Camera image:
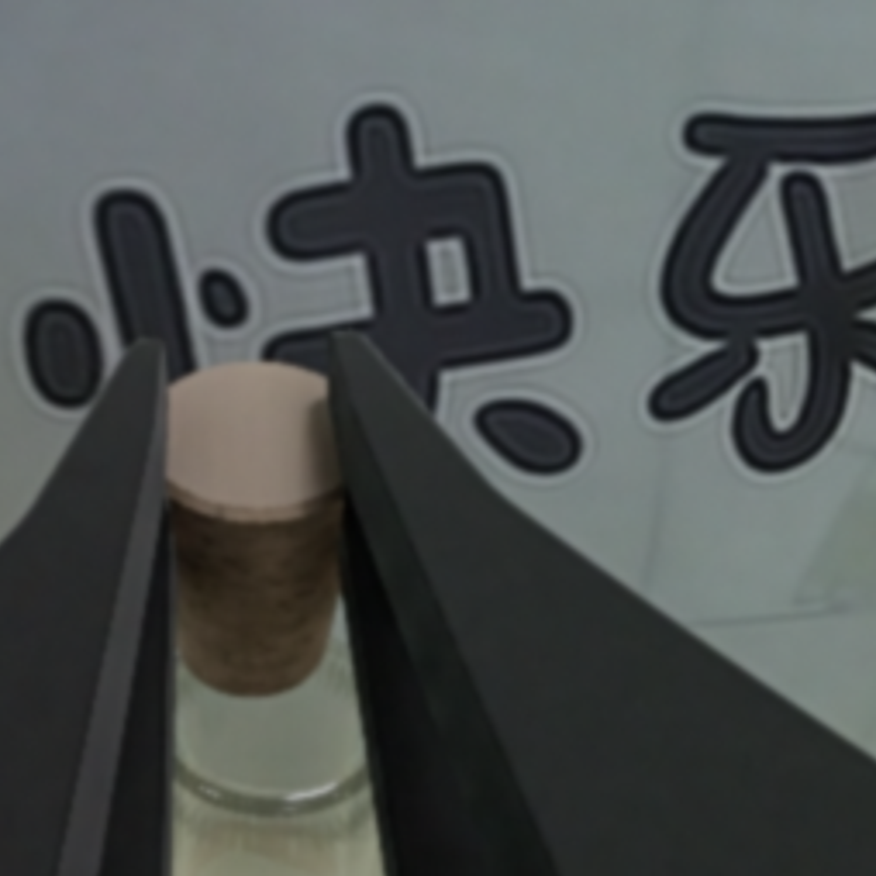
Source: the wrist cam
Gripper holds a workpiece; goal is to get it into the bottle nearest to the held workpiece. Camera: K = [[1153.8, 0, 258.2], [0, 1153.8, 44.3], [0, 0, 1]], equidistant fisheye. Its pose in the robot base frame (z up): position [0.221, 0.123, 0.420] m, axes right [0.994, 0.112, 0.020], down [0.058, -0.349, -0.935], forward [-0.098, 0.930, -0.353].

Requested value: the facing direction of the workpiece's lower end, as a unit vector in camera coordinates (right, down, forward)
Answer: [-0.02, 0.92, 0.38]
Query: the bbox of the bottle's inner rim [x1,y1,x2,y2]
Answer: [171, 634, 373, 788]
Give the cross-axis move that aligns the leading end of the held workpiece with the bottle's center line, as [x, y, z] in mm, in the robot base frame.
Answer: [3.3, -7.5, 0.0]
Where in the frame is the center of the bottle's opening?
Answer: (273, 707)
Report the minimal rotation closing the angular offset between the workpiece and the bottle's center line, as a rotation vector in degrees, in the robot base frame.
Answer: [-2, 0, 0]
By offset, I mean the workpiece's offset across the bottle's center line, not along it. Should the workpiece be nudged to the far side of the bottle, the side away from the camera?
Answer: No
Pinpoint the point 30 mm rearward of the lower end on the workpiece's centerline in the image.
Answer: (255, 455)
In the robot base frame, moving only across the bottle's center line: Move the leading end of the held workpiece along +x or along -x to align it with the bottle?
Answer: +x
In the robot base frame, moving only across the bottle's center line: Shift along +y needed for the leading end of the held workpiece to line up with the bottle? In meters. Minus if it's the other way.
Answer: -0.0075
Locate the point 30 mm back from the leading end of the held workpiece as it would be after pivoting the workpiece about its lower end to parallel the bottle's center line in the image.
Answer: (256, 449)
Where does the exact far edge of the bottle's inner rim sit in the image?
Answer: (275, 633)
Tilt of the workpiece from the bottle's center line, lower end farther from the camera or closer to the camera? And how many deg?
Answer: Farther, 2 deg
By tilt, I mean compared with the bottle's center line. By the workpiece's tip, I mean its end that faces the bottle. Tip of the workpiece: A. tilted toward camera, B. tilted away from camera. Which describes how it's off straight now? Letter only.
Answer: B
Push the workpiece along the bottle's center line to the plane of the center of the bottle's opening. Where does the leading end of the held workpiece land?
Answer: (251, 654)
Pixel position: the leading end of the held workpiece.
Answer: (251, 643)
